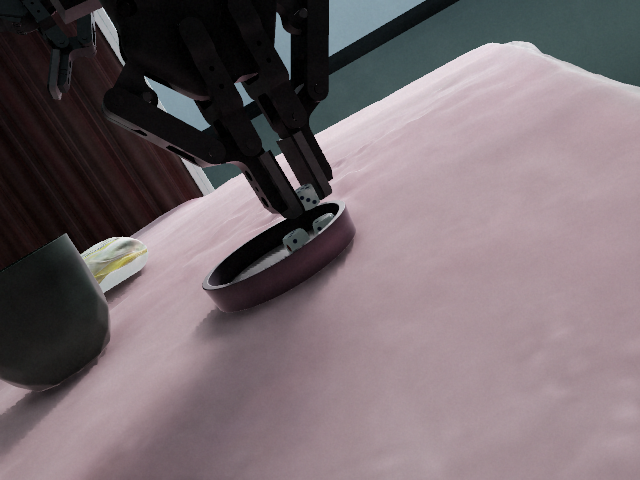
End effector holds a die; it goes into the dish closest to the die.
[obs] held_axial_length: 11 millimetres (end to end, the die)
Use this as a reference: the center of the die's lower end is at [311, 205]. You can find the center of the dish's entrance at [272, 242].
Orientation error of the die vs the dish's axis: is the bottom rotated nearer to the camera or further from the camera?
Further
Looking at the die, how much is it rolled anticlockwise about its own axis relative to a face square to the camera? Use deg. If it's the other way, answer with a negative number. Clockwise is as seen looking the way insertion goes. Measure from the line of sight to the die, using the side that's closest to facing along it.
1
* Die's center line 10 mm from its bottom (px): [302, 189]
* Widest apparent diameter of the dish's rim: 151 px
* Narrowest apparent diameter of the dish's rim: 32 px
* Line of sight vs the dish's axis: 78 degrees
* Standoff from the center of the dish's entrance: 3.6 mm
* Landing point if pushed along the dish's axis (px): [314, 211]
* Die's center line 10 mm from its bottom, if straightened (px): [301, 189]
